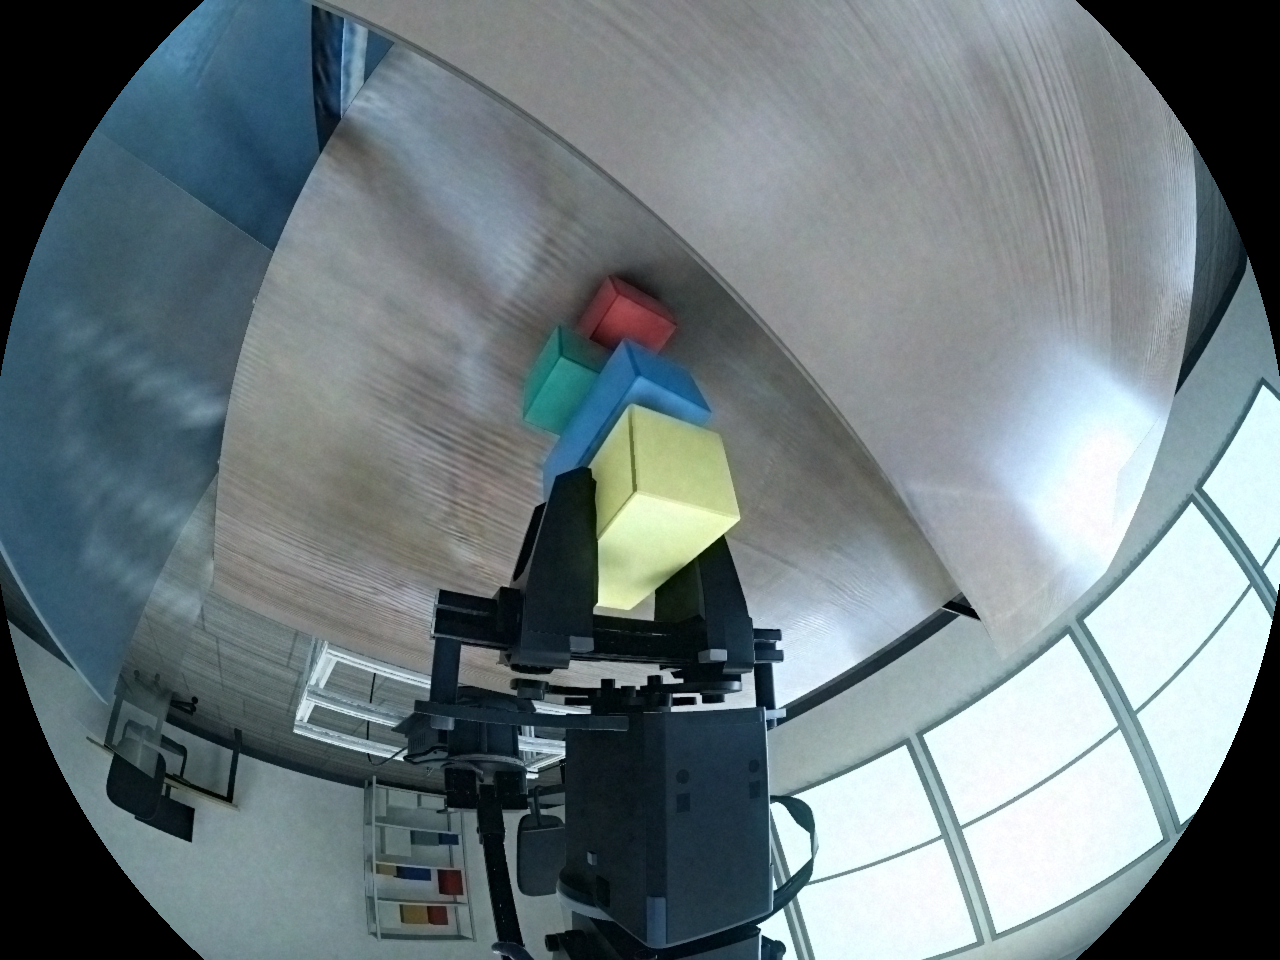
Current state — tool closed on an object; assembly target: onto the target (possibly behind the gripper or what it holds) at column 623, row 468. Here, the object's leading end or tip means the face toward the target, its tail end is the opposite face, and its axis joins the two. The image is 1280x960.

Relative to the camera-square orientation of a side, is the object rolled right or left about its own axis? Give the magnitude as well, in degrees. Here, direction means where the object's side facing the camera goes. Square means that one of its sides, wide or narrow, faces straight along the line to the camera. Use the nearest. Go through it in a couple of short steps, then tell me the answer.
Across its leading end, its midline runs from x=583, y=471 to x=666, y=494
Square to the camera, that would run from x=580, y=485 to x=672, y=481
So it's rolled about 28° right
Answer: Right, 28°
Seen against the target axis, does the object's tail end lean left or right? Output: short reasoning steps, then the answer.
Leading end at x=626, y=483
20 mm back along its center line: x=629, y=540
If it were straight, that would be at x=638, y=532
The difference has a component of 10.8 px left
At about 3.63 px/mm, that's 10.8 / 3.63 = 3.0 mm
Its tail end leans asin(3.0 / 20) = 9° that way, so its leading end points right
Answer: Left
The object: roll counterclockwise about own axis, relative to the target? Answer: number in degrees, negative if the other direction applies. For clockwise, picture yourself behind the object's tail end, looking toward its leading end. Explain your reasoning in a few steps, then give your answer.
Across its leading end, its midline runs from x=583, y=471 to x=666, y=494
Matched to the target, that would run from x=585, y=468 to x=663, y=497
So it's rolled about 7° counterclockwise
Answer: 7
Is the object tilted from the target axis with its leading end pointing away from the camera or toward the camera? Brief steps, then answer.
If it were straight, the object would be seen about 43° from end-on
It's seen about 52° from end-on
Its tail end leans 52 - 43 = 9° away from the camera, so its leading end points toward the camera
Answer: Toward
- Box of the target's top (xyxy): [541, 373, 715, 538]
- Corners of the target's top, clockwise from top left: x=638, y=373, x=715, y=413, x=613, y=538, x=541, y=517
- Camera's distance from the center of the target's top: 14.2 cm
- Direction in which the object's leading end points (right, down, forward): [-0.06, -0.79, 0.62]
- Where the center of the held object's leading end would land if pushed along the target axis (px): x=622, y=467
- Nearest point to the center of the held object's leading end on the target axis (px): x=627, y=484
